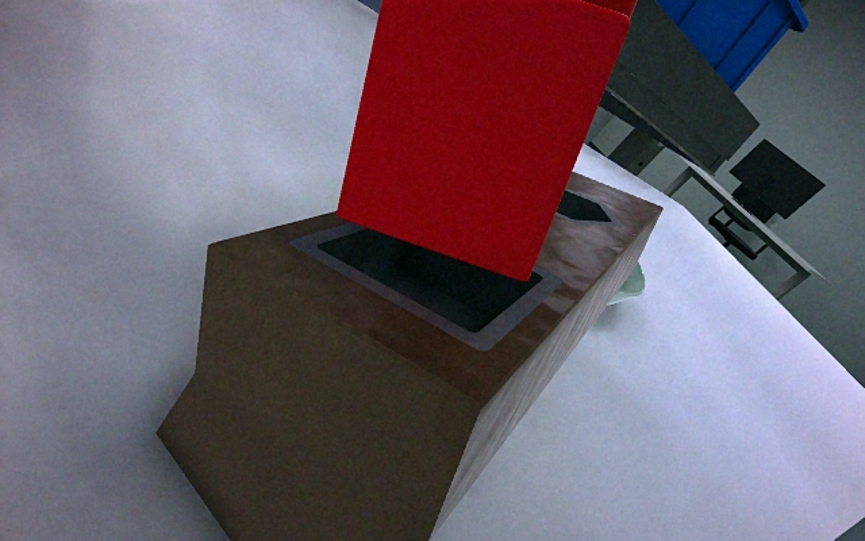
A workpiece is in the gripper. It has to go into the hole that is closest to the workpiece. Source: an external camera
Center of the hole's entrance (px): [437, 262]
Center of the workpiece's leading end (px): [447, 220]
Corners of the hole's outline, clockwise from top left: [313, 245], [412, 213], [545, 277], [474, 334]
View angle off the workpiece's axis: 71 deg
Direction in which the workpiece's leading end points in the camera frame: [-0.27, 0.87, 0.42]
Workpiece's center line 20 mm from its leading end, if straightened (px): [482, 105]
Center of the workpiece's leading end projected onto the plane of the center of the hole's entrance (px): [435, 261]
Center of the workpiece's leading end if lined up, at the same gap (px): [450, 221]
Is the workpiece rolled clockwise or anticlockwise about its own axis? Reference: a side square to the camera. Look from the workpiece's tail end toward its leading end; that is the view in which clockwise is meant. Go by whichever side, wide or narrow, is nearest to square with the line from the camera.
Clockwise
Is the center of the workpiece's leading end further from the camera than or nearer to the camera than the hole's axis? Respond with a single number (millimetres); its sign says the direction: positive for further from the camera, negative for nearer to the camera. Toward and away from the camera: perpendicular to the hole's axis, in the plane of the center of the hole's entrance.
0.2
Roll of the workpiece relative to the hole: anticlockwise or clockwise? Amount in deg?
19 deg anticlockwise
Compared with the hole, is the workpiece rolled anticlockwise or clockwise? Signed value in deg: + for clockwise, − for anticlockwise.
-19
